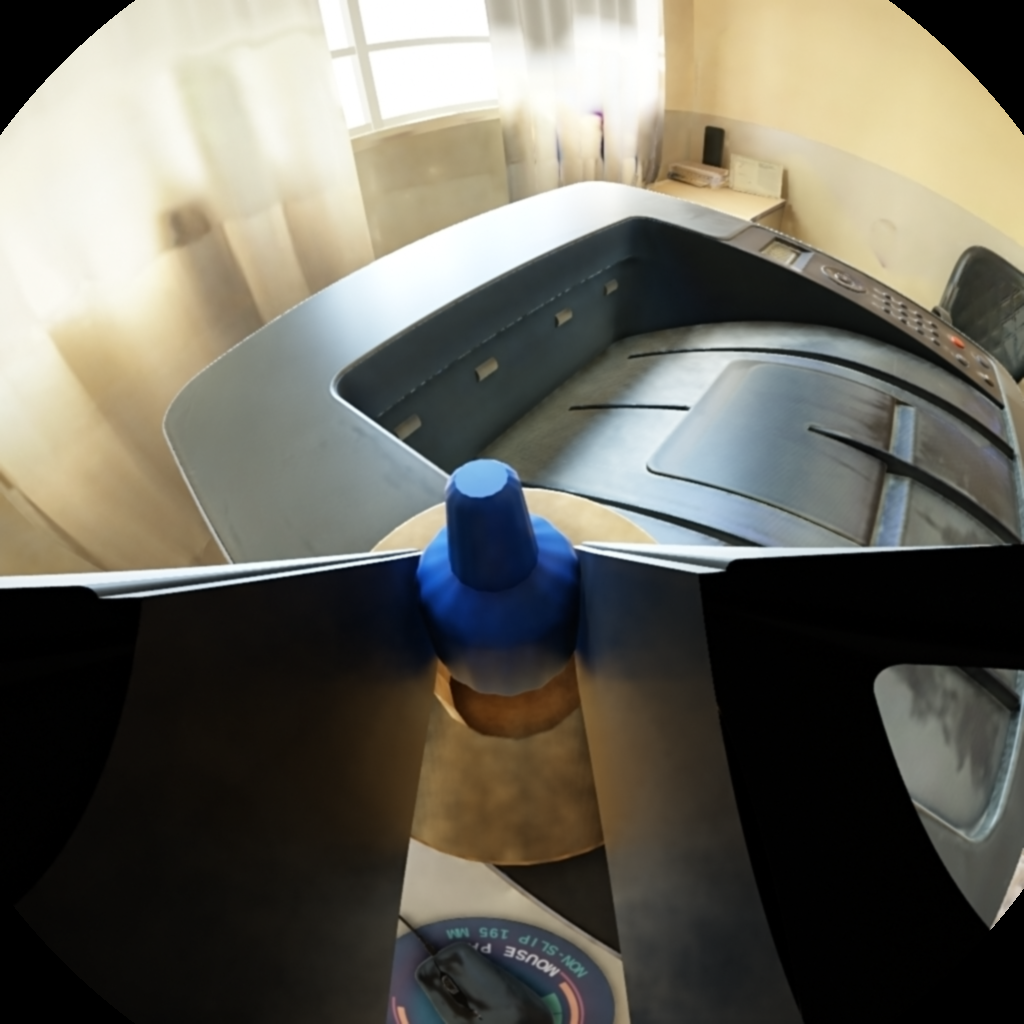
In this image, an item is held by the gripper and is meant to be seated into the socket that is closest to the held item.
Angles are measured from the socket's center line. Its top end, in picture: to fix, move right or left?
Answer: left
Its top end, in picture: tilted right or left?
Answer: right
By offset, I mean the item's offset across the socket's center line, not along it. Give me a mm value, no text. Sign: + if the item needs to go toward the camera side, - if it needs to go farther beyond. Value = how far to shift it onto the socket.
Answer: 2.3
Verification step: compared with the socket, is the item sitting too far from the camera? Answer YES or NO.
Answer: YES
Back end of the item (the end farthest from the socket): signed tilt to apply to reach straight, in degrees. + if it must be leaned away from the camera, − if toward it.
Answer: -5.4°
